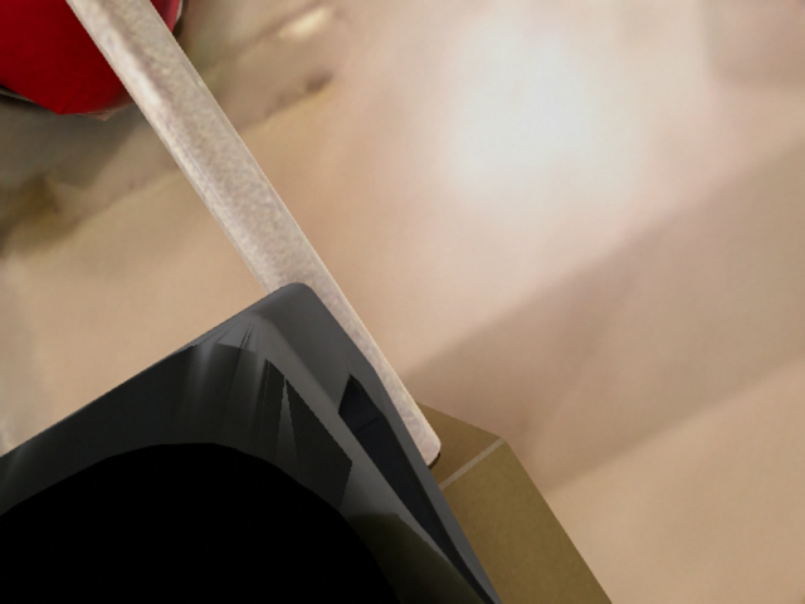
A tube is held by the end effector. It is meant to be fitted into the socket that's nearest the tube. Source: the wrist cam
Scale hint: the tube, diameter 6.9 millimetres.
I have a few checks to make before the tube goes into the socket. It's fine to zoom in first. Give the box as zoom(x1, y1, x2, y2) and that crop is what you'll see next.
zoom(350, 360, 500, 510)
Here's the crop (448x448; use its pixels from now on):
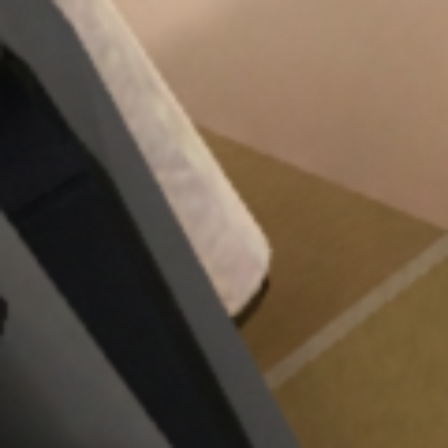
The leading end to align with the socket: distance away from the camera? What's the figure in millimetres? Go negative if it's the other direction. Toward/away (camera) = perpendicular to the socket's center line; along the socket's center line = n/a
3.1
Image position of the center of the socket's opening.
[177, 336]
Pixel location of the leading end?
[201, 302]
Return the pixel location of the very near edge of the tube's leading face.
[222, 332]
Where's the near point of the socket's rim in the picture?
[196, 366]
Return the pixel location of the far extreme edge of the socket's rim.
[159, 308]
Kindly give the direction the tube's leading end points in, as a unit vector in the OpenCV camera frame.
[0.53, 0.82, 0.23]
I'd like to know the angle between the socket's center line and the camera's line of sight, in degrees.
72
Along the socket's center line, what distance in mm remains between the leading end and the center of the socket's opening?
1.5 mm
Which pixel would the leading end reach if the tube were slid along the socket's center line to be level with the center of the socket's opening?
[223, 334]
